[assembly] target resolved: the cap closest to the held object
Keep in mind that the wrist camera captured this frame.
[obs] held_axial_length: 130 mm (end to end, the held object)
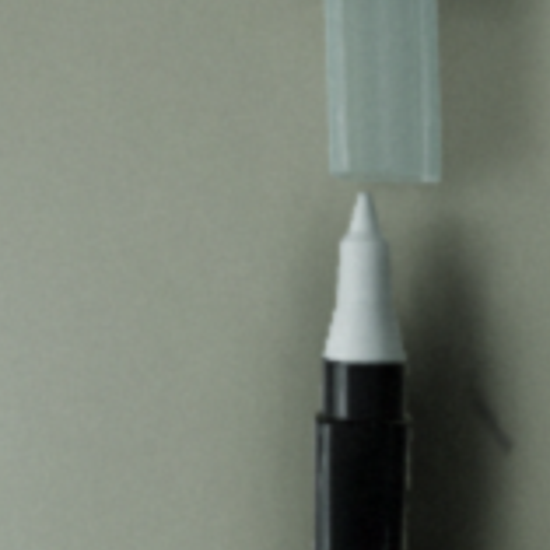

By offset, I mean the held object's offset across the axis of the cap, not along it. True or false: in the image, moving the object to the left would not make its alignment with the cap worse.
False
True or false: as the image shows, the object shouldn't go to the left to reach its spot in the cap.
True
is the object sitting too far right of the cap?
no
